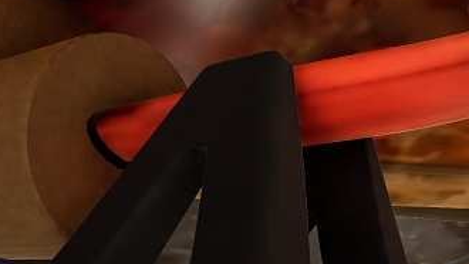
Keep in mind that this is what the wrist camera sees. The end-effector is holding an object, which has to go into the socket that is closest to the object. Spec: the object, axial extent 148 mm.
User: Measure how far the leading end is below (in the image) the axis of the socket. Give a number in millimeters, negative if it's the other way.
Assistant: -0.2
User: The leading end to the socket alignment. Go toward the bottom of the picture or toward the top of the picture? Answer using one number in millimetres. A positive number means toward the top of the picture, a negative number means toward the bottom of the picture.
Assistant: -0.2
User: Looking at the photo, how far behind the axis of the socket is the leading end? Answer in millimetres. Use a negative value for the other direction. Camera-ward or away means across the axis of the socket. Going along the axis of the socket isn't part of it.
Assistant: -0.1
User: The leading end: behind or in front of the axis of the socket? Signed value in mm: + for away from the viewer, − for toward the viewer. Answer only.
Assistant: -0.1
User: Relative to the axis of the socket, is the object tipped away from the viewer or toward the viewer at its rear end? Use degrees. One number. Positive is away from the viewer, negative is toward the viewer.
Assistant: -3
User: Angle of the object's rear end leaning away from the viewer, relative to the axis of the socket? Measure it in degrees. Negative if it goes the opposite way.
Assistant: -3
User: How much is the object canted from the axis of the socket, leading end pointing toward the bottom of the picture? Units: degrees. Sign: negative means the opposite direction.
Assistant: +1
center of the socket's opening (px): [125, 141]
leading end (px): [127, 139]
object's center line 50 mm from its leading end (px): [365, 96]
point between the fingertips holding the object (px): [289, 91]
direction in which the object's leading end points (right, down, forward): [-0.77, 0.18, 0.61]
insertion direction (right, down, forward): [-0.80, 0.17, 0.57]
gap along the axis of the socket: 0.6 mm
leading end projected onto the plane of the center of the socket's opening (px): [124, 140]
